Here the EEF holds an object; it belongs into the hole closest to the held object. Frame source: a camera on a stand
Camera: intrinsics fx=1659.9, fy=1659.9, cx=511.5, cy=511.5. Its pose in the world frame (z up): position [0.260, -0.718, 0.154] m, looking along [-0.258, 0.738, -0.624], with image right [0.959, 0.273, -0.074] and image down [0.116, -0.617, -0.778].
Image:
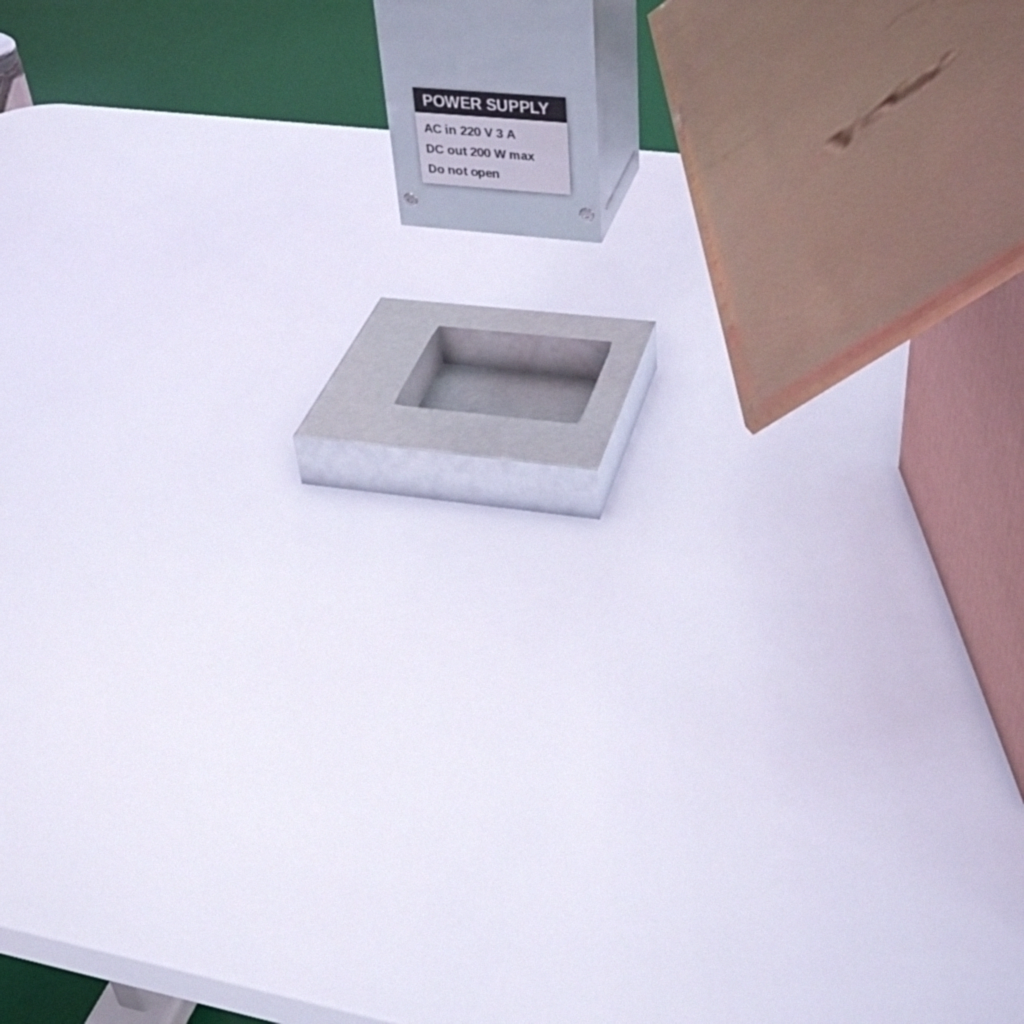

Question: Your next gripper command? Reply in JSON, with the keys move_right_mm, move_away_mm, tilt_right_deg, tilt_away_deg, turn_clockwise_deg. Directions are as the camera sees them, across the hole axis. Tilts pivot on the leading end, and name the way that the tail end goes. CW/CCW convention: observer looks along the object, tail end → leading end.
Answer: {"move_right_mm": -14.0, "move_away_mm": 26.9, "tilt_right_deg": 0, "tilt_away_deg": 0, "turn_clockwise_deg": -1}
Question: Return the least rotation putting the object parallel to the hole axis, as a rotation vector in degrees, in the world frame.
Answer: [0, 0, 0]
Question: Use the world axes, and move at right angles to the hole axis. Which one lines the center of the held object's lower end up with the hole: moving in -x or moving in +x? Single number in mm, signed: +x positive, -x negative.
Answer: -22
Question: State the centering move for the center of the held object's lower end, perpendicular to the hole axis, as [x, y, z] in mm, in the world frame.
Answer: [-21.8, 21.2, 0.0]
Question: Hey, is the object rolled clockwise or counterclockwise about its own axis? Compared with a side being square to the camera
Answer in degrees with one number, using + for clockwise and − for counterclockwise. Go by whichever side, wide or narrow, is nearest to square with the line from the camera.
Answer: 18
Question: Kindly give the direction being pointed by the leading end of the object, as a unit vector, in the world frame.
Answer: [-0.01, 0.00, -1.00]
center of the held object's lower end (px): (522, 196)
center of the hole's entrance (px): (504, 372)
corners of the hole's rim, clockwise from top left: (437, 325), (613, 341), (579, 424), (392, 404)
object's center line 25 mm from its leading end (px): (518, 139)
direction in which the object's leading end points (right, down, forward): [0.07, 0.78, 0.62]
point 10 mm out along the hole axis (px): (503, 354)
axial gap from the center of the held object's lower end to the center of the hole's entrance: 103 mm
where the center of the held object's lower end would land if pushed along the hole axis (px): (538, 403)
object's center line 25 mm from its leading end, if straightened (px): (518, 139)
